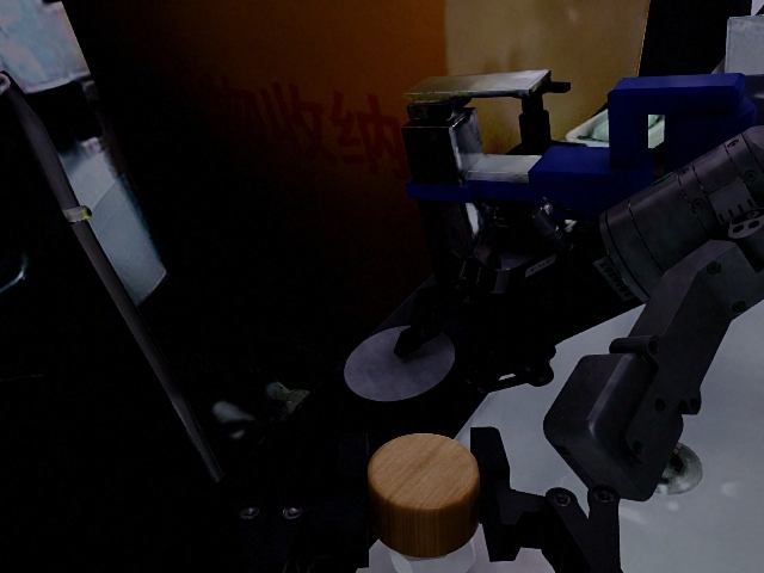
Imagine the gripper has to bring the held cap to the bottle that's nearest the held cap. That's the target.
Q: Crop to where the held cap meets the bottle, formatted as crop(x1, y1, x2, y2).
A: crop(330, 383, 520, 573)
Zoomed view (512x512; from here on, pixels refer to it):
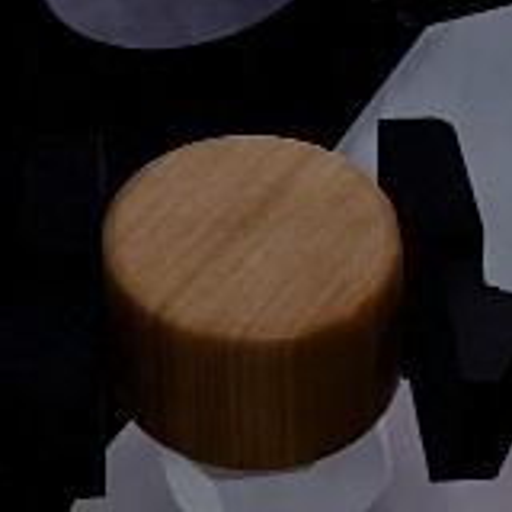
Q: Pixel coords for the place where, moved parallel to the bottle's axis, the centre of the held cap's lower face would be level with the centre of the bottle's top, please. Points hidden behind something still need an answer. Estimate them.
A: (260, 375)
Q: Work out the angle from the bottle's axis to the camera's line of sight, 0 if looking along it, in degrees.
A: 37°
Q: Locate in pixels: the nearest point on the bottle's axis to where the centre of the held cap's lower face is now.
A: (250, 353)
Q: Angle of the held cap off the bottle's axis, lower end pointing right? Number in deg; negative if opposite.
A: -12
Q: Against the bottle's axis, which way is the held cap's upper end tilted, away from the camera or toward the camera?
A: away
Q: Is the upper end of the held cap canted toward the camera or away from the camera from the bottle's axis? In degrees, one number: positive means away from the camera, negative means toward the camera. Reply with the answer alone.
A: 6
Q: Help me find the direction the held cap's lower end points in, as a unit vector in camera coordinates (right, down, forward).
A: [0.05, 0.91, 0.41]
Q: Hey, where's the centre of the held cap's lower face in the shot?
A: (253, 354)
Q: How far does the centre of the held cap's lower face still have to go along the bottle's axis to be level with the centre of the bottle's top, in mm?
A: 3.5 mm
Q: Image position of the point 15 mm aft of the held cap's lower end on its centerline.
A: (250, 238)
